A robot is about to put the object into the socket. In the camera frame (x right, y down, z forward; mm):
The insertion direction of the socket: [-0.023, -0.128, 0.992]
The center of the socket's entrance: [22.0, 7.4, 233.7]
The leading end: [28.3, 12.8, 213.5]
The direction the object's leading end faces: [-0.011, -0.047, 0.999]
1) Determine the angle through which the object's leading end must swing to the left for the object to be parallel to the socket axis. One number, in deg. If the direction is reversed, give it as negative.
1

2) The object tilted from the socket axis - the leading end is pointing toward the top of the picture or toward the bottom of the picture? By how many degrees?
Down, 5 degrees

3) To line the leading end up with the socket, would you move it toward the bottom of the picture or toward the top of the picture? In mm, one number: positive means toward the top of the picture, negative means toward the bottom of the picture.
2.8

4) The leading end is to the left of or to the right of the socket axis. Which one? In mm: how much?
Right, 5.8 mm
